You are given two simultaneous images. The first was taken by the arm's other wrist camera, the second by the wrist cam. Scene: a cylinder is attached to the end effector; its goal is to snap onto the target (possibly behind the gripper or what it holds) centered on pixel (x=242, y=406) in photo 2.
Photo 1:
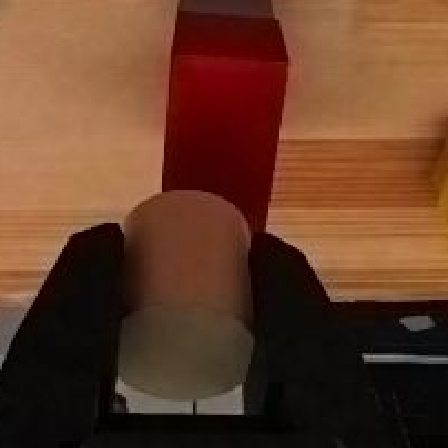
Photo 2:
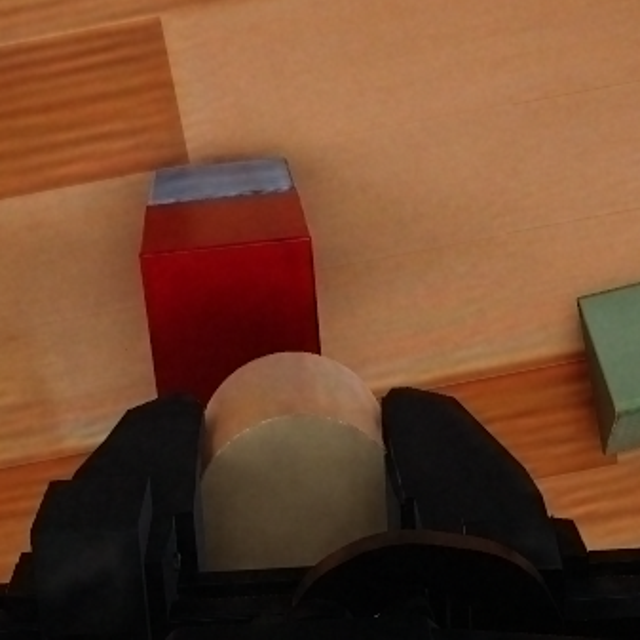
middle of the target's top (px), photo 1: (219, 161)
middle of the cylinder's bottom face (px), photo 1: (185, 235)
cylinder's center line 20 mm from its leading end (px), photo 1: (179, 309)
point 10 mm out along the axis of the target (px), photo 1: (219, 185)
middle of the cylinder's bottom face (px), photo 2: (292, 439)
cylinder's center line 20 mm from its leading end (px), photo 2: (302, 487)
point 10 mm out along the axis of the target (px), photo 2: (244, 430)
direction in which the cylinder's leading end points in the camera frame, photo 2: [-0.06, -0.21, 0.98]
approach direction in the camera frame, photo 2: [-0.06, -0.30, 0.95]
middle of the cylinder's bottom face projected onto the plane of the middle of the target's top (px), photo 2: (282, 379)
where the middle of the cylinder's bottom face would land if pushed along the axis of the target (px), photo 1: (190, 173)
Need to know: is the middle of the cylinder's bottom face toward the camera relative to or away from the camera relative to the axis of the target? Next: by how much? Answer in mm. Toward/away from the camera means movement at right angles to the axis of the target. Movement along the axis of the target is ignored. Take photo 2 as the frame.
4 mm toward
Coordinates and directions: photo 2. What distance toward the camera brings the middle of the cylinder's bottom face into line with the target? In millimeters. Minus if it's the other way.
-4
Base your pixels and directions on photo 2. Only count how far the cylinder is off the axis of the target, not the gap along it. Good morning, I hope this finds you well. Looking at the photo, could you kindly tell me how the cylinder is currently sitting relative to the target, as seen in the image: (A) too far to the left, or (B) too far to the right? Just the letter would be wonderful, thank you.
B
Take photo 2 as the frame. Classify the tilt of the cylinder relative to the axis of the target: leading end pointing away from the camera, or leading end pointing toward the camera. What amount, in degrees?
5° away
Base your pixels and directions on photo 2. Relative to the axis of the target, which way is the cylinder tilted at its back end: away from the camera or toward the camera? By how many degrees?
5° toward
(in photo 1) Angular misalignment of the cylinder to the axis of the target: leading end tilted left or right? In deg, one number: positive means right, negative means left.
1
